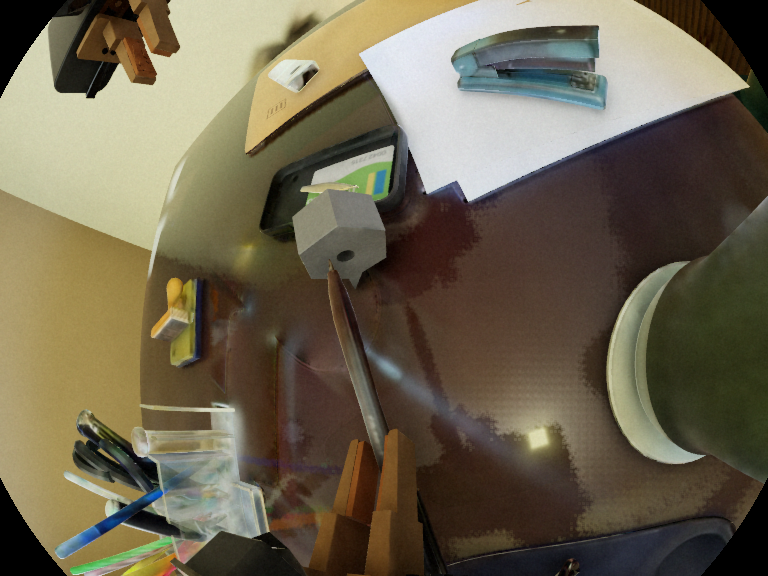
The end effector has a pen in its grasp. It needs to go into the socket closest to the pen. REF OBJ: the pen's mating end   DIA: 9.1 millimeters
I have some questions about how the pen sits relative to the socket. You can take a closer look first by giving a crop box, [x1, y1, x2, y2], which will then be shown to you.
[280, 230, 380, 330]
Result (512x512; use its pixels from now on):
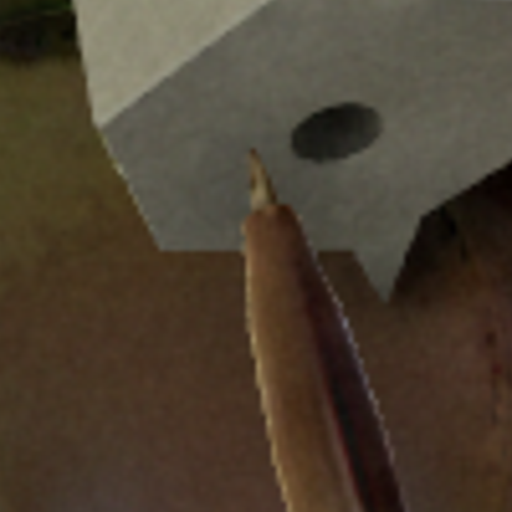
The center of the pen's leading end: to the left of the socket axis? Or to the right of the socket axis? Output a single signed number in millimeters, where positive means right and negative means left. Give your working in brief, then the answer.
Leading end at [251, 151], socket at [336, 133]
Gap along the axis ≈ 2.3 mm
Pushed straight in, it lands at [247, 133]
Its miss has a component of 86.3 px left
Scale that way ≈ 9.57 px/mm
Offset = 86.3 / 9.57 = 9.0 mm
Answer: -9.0
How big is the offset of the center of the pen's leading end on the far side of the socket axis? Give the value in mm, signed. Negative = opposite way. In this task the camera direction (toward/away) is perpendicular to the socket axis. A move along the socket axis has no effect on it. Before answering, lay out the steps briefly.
Leading end at [251, 151], socket at [336, 133]
Gap along the axis ≈ 2.3 mm
Pushed straight in, it lands at [247, 133]
Its miss has a component of 23.6 px to the near side
Scale that way ≈ 5.39 px/mm
Offset = 23.6 / 5.39 = 4.4 mm
Answer: -4.4
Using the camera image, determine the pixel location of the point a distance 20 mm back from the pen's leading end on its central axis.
[296, 320]
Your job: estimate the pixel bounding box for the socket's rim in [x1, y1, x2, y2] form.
[289, 104, 383, 161]
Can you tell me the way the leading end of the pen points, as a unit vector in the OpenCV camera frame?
[-0.30, -0.86, 0.41]
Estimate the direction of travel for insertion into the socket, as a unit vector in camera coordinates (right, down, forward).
[-0.30, -0.85, 0.43]
